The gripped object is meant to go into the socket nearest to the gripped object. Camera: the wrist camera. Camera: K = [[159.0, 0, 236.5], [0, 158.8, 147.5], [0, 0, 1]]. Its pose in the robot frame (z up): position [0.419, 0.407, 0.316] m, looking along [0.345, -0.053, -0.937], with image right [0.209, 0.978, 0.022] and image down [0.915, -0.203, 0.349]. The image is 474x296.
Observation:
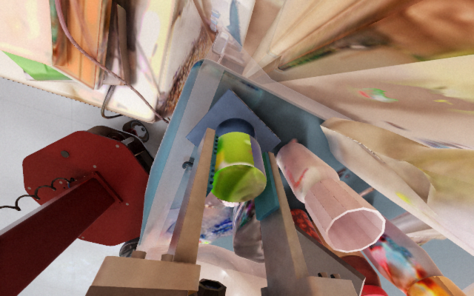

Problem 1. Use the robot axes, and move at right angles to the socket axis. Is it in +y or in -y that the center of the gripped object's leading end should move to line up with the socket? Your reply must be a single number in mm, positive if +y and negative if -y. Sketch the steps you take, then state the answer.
Move right ≈ 0.3 mm, along [0.18, 0.98, 0.00]
Move away from the camera ≈ -1.0 mm, along [0.98, -0.18, 0.00]
y: 0.3 × 0.98 + -1.0 × -0.18 = 0.5 mm
Answer: 0.5
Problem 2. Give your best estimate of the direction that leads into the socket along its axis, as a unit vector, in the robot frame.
[0.00, 0.00, -1.00]
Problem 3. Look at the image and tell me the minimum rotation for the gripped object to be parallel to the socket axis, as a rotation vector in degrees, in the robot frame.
[-1, -16, 0]
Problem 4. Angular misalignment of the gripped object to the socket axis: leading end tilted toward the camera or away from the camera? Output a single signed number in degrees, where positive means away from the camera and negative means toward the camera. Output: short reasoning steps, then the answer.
Leading end at (235, 153)
30 mm back along its center line: (237, 181)
If it were straight, that would be at (235, 171)
The difference has a component of 11.2 px away from the camera
At about 1.36 px/mm, that's 11.2 / 1.36 = 8.2 mm
Its rear end leans asin(8.2 / 30) = 16° that way, so its leading end points toward the camera
Answer: -16
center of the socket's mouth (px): (235, 140)
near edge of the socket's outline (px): (234, 118)
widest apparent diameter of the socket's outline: 44 px
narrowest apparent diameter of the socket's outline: 42 px
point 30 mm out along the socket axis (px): (235, 151)
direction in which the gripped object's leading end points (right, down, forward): [-0.06, -0.59, 0.80]
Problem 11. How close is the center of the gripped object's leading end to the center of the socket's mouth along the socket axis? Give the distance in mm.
Unclear from this far: roughly 21 to 38 mm. A closer look would help.
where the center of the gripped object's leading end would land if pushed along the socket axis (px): (234, 141)
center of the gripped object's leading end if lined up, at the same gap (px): (235, 151)
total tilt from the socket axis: 16°
